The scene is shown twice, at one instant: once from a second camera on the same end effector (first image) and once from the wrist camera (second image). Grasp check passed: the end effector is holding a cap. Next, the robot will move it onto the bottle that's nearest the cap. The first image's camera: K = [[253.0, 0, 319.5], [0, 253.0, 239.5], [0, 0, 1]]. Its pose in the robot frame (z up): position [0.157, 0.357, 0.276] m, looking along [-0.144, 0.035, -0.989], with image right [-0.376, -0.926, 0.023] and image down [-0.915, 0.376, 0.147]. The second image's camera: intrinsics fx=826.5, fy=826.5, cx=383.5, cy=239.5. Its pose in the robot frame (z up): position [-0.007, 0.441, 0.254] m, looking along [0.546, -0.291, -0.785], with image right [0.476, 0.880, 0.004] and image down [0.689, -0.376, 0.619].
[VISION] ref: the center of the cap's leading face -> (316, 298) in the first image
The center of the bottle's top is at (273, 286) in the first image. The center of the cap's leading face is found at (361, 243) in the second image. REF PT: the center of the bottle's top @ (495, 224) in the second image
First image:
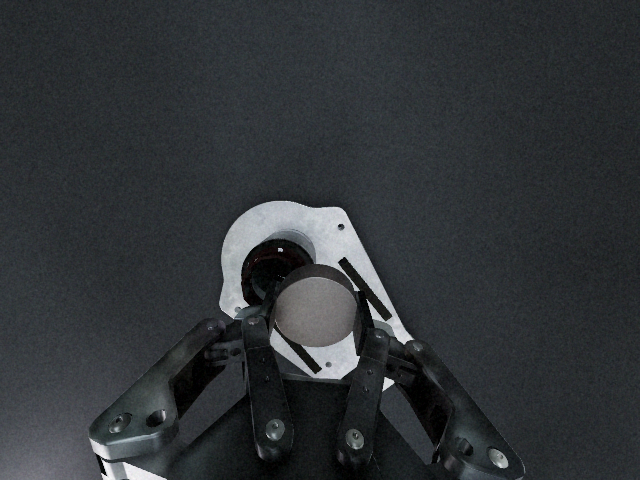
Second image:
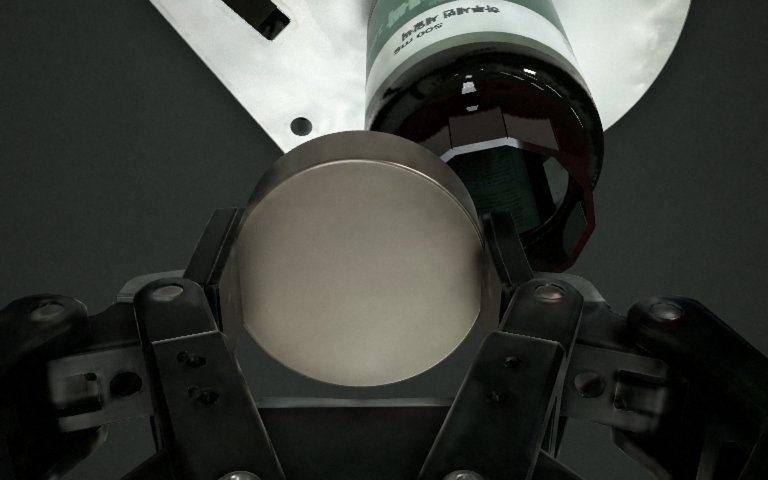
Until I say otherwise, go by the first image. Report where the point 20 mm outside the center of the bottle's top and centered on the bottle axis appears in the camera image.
(268, 296)
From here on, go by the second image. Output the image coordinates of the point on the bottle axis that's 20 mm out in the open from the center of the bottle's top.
(505, 279)
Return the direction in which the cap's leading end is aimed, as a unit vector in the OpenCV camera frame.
[0.00, -0.43, 0.90]
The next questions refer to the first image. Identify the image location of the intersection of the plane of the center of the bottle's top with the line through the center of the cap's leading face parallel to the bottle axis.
(316, 293)
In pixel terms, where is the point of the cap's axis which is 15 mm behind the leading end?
(316, 311)
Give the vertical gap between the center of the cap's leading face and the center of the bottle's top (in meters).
0.010 m
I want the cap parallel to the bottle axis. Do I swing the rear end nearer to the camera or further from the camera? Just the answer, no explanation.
nearer
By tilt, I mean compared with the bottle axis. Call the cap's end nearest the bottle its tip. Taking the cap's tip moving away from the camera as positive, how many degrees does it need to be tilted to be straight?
13°
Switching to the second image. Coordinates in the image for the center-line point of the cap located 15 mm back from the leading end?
(359, 274)
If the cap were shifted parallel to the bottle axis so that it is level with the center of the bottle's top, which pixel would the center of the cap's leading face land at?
(361, 218)
